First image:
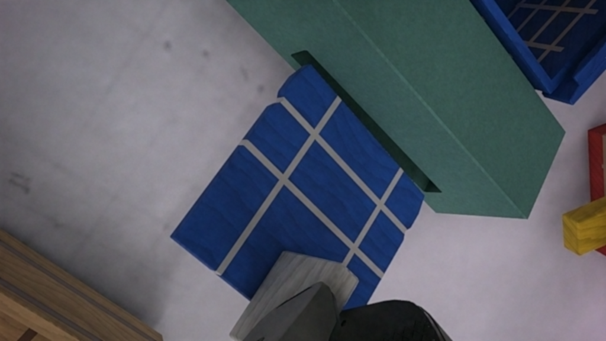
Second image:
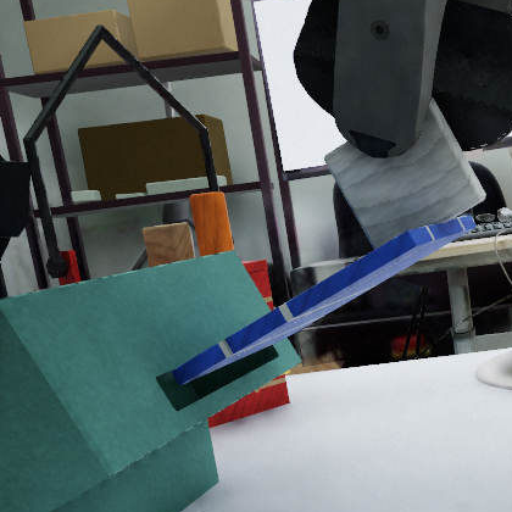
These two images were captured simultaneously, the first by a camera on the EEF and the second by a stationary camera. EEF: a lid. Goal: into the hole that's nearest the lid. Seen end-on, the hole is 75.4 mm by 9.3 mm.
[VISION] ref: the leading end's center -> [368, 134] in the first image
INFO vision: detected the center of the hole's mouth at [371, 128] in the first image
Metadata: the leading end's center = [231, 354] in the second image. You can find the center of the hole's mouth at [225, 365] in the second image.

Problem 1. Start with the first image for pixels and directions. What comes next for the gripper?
Tilt the lid's back end 2 degrees to the right, pivoting on its leading end. Then slide it straight in.
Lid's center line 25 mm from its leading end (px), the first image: [330, 193]
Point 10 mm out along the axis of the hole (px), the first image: [357, 151]
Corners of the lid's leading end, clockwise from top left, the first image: [302, 64], [309, 62], [426, 196], [418, 195]
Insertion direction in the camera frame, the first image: [0.49, -0.80, 0.34]
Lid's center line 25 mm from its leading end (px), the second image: [307, 310]
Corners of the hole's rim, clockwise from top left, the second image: [154, 377], [263, 329], [279, 356], [176, 412]
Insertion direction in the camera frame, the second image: [-0.85, 0.46, 0.25]
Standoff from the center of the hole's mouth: 3.5 mm
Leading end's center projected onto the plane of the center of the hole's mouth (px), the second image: [221, 360]
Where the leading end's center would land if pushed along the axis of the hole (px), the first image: [373, 126]
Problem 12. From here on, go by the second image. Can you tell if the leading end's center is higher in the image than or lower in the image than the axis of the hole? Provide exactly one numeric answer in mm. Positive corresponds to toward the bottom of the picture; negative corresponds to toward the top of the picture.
-1.6
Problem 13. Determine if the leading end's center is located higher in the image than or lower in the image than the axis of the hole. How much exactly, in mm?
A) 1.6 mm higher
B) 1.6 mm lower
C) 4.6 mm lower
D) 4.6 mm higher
A
